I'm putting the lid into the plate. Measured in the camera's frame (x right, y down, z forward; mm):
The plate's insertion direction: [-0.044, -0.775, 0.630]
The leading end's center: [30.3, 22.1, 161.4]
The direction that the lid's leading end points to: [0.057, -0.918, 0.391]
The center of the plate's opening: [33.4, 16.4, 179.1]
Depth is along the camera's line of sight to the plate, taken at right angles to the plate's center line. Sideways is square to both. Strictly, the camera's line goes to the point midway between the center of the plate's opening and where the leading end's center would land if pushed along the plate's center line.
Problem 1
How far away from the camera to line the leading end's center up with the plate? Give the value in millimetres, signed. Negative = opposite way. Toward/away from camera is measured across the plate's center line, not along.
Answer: +10.7
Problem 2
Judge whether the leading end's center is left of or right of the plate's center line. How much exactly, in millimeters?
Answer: 1.2 mm left
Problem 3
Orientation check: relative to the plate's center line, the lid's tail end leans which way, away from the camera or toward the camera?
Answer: away
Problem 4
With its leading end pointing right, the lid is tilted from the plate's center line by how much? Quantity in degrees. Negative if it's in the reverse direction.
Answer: +9
